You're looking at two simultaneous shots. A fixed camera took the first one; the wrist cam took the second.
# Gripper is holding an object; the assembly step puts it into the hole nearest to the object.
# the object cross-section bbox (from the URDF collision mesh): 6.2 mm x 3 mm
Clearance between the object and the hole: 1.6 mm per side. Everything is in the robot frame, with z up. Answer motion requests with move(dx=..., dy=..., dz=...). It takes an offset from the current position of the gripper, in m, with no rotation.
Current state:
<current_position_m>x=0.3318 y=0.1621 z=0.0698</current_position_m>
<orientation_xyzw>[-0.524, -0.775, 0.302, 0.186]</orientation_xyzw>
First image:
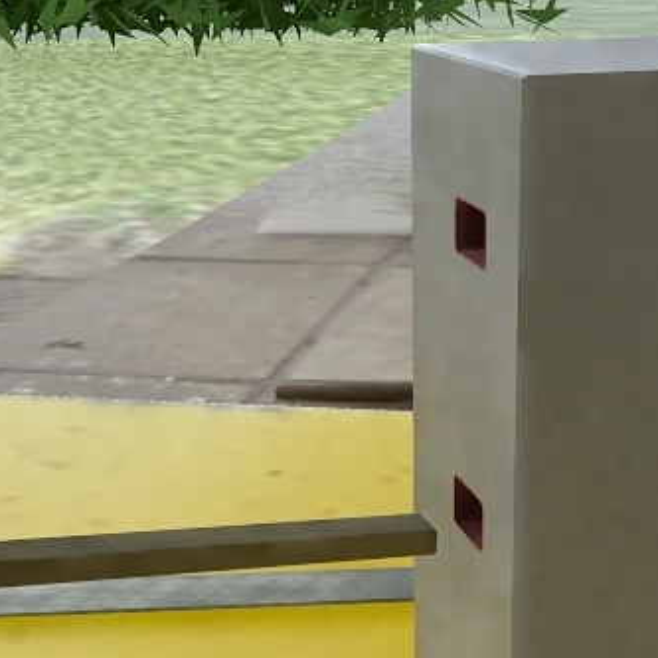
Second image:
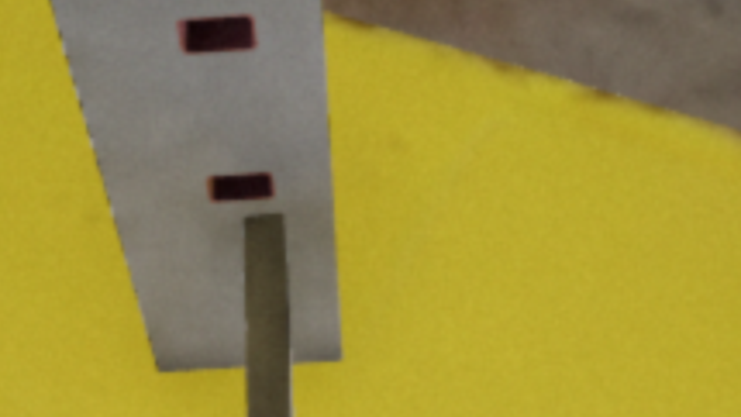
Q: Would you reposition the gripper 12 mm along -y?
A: move(dx=0.0000, dy=-0.0120, dz=0.0000)
